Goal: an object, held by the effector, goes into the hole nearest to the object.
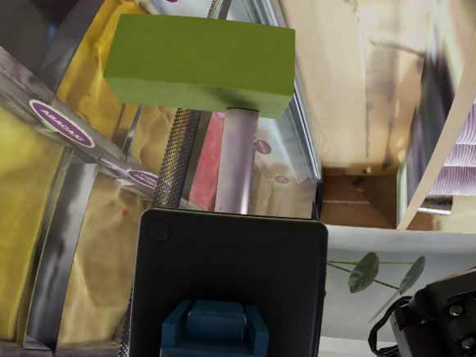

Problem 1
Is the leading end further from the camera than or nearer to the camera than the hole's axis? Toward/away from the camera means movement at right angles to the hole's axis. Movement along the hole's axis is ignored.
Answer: Nearer
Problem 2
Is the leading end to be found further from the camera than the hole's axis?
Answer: No
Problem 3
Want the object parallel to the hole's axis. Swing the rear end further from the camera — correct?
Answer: No
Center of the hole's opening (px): (243, 109)
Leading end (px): (242, 110)
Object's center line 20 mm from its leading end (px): (238, 149)
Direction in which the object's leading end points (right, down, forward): [0.10, -0.99, 0.10]
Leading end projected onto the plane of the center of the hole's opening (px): (242, 105)
